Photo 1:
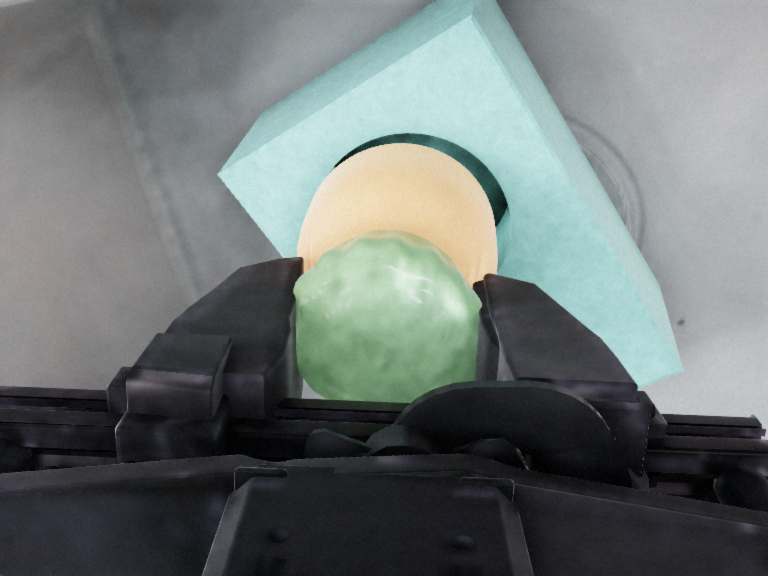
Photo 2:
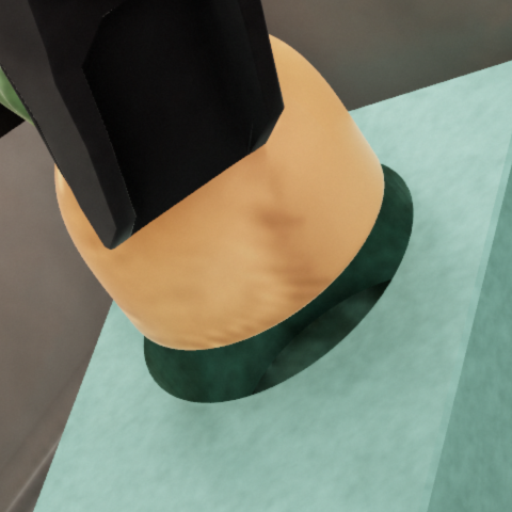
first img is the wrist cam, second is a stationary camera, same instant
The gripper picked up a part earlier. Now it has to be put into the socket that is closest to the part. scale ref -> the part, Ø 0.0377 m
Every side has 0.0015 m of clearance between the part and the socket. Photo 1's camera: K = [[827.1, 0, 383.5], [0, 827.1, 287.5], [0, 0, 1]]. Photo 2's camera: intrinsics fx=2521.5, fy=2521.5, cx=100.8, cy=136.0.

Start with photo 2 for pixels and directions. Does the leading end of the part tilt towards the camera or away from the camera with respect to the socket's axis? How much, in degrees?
Away, 1°

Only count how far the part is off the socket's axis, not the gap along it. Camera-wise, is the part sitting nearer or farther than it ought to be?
farther

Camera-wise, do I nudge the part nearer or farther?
nearer

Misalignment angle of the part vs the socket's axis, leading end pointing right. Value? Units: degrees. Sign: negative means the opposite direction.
-4

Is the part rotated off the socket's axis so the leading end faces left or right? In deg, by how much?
Left, 4°
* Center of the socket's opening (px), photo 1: (412, 227)
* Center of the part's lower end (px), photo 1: (401, 232)
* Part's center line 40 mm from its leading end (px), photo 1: (383, 340)
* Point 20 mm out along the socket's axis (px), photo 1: (401, 277)
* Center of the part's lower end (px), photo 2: (253, 242)
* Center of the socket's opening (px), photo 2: (275, 277)
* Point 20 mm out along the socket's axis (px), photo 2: (187, 170)
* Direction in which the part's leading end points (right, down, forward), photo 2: [0.51, 0.71, 0.48]
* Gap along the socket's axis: 4.8 mm
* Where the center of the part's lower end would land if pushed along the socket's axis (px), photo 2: (274, 267)
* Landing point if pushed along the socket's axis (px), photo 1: (404, 221)

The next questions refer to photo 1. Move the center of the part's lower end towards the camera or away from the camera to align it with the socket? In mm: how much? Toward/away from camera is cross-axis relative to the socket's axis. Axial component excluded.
Away, 0.9 mm
